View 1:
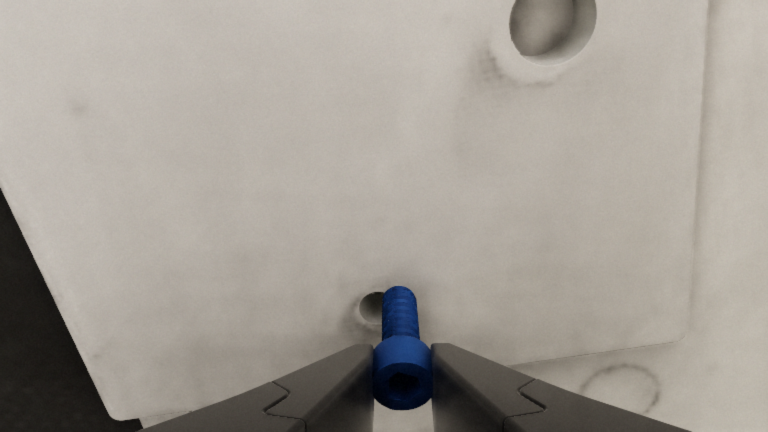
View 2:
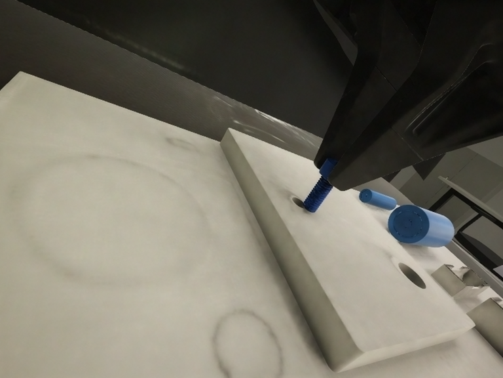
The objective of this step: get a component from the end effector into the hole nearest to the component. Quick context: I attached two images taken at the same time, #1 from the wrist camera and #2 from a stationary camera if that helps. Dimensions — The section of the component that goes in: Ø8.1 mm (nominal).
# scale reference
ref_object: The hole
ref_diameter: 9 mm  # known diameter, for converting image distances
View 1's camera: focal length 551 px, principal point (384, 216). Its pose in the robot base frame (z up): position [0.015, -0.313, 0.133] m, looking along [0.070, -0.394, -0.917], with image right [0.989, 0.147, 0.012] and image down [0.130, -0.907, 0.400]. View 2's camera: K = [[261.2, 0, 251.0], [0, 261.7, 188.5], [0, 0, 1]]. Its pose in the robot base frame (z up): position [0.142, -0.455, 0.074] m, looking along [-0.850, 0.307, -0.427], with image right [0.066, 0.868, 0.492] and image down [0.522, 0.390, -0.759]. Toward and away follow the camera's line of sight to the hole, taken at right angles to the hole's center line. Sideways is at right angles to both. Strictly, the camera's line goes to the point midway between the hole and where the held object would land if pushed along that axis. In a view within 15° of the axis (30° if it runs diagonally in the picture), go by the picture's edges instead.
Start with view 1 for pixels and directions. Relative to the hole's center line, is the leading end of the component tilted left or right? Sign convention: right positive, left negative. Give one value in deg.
1
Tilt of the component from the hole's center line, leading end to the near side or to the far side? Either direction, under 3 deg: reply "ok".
Near side
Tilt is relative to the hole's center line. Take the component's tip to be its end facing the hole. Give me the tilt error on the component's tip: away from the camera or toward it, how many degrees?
Toward the camera, 4°
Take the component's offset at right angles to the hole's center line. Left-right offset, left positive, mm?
-5.1 mm
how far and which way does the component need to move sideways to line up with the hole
5.1 mm left
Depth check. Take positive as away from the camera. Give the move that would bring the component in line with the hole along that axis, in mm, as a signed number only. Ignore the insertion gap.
+3.1
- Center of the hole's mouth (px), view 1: (378, 308)
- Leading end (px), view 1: (399, 300)
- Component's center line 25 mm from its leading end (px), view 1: (402, 376)
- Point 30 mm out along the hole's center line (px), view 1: (378, 395)
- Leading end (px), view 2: (308, 208)
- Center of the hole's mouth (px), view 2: (299, 202)
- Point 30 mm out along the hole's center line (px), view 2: (333, 158)
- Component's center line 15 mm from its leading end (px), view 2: (324, 185)
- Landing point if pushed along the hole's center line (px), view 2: (307, 210)
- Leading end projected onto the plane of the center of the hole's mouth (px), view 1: (398, 296)
